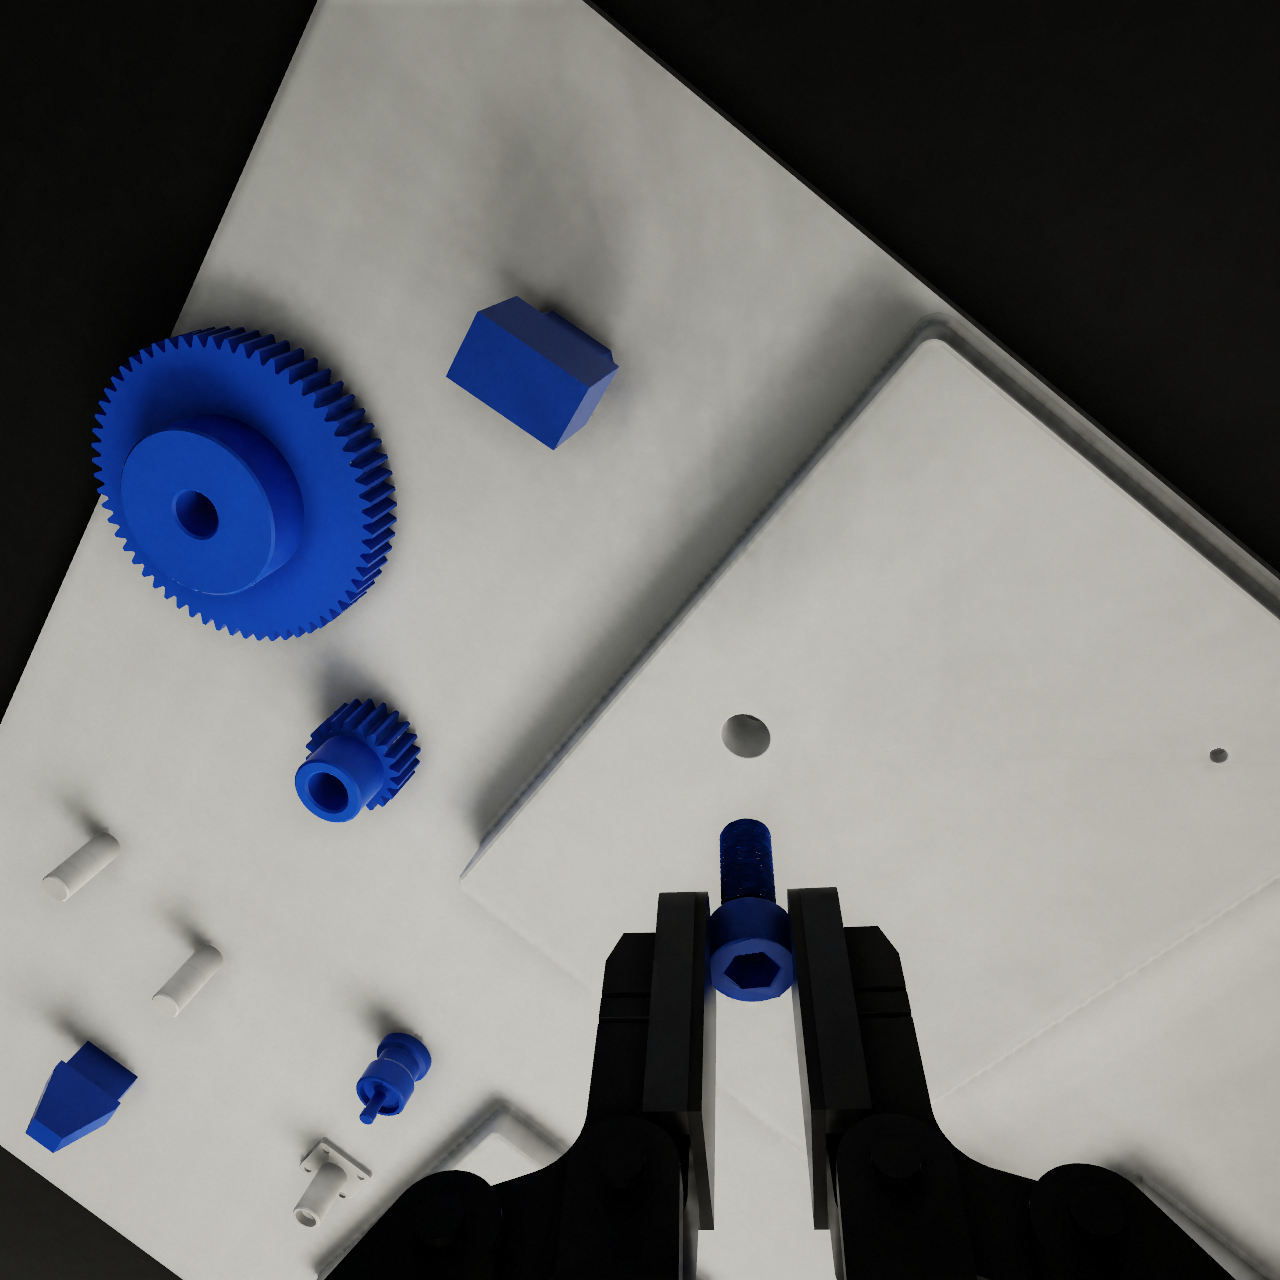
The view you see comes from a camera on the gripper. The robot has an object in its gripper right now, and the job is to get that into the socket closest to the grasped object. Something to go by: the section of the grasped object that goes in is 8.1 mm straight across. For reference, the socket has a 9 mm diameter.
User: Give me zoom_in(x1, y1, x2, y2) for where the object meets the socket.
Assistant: zoom_in(590, 590, 940, 940)
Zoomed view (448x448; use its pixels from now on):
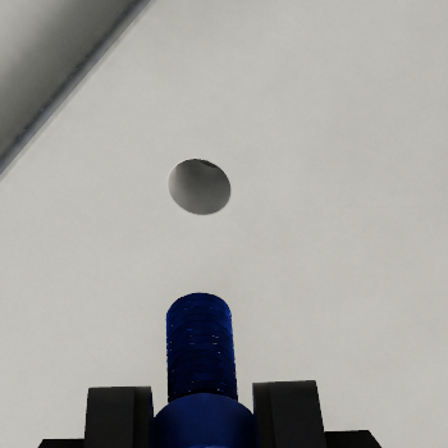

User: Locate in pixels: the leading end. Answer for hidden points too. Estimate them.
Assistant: (198, 315)

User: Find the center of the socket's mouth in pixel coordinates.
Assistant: (199, 187)

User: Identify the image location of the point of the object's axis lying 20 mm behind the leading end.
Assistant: (204, 433)

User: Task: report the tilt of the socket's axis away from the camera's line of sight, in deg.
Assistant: 32°

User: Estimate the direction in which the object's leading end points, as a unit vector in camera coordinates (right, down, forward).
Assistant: [0.05, -0.51, 0.86]

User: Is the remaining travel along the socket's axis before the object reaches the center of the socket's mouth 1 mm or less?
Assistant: No

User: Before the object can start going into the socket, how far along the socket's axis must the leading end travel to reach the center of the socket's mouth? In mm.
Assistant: 30.7 mm

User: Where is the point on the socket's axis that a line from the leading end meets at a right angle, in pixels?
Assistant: (151, 308)

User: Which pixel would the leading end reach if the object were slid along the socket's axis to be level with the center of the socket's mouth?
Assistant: (240, 192)

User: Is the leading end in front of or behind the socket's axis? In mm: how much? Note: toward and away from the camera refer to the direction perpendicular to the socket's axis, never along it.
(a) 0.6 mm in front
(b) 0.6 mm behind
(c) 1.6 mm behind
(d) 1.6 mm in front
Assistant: d

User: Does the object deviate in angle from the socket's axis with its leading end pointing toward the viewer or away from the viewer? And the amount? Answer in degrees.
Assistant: Toward, 1°

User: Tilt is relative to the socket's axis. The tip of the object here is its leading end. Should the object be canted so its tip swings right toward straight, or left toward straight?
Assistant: Right
